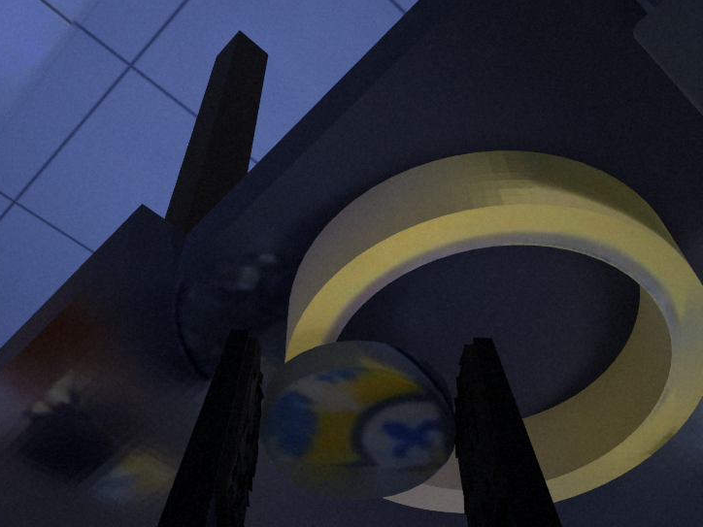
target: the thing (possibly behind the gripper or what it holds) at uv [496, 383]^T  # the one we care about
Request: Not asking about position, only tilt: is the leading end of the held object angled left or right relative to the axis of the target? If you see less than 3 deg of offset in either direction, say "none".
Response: none
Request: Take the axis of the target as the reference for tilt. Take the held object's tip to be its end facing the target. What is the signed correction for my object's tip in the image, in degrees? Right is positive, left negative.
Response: -2°
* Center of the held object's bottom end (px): (357, 404)
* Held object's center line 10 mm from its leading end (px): (357, 437)
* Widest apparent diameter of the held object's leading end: 183 px
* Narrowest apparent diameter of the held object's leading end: 127 px
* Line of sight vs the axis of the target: 47 deg
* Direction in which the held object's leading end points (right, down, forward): [0.03, -0.58, 0.81]
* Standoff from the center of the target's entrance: 5.0 mm
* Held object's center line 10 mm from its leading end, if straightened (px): (358, 437)
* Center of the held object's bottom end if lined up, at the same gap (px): (499, 399)
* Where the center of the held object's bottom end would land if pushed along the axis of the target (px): (356, 388)
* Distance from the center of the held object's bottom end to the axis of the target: 33.2 mm
